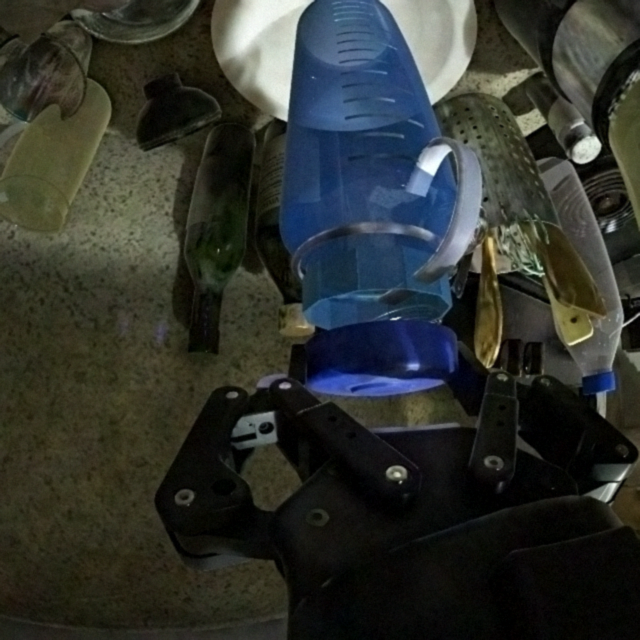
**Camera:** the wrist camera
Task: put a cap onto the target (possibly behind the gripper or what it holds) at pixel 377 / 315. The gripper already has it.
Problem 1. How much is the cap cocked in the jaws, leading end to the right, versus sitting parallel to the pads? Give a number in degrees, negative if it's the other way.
0
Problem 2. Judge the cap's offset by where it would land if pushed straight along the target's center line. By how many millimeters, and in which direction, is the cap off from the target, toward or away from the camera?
15.0 mm away from the camera
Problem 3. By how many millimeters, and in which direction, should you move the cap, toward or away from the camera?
15.0 mm toward the camera
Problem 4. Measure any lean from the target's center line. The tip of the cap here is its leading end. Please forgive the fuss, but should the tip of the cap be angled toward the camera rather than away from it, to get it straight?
Yes
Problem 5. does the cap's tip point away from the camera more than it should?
yes
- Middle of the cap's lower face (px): (381, 344)
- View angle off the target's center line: 74°
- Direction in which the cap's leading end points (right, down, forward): [0.00, -0.94, 0.35]
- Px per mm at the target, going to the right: 2.2
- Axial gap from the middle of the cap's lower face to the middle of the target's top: 10.4 mm
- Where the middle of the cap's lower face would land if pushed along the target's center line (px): (379, 323)
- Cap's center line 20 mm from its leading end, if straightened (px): (383, 385)
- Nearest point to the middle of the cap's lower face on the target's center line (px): (378, 337)
